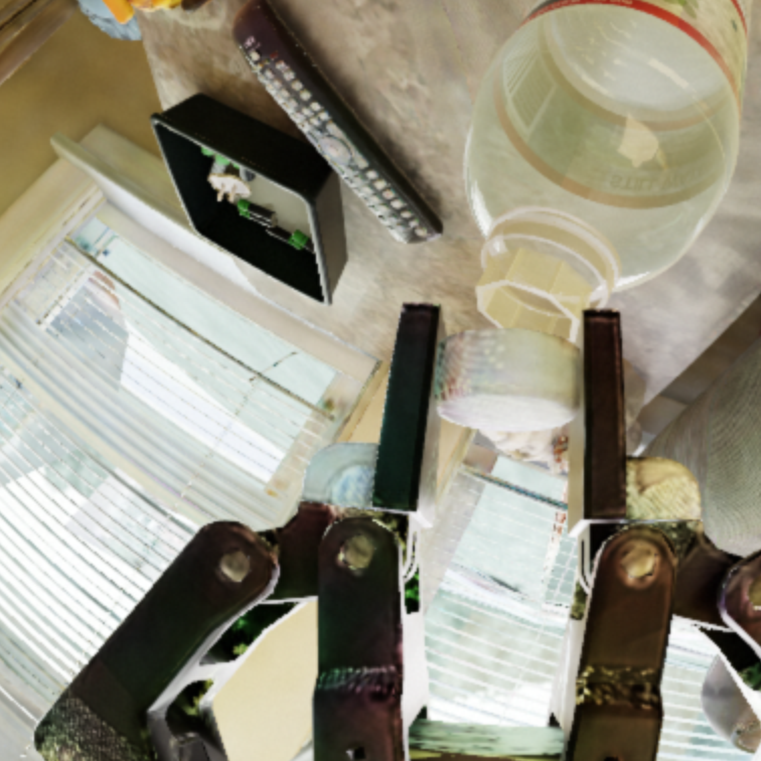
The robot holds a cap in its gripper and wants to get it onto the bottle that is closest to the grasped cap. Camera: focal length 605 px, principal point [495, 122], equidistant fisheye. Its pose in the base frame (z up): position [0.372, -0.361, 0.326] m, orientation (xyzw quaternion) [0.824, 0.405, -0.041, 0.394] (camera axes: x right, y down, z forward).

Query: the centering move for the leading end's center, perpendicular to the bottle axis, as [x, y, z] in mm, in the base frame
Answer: [-0.6, 0.6, 0.0]
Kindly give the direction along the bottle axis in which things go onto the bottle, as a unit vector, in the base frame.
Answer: [0.00, 0.00, -1.00]
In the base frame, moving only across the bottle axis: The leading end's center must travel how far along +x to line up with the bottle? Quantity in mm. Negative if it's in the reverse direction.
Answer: -0.6
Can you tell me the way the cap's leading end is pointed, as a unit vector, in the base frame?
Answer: [-0.29, -0.19, -0.94]
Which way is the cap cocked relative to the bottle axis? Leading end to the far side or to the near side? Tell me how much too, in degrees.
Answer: 0°
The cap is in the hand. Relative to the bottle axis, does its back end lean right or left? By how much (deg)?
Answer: right, 20°
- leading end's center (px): [507, 357]
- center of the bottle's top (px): [526, 315]
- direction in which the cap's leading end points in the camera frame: [0.05, -0.71, 0.70]
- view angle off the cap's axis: 68°
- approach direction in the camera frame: [0.39, -0.62, 0.69]
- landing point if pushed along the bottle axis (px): [526, 318]
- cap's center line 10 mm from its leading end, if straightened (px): [485, 404]
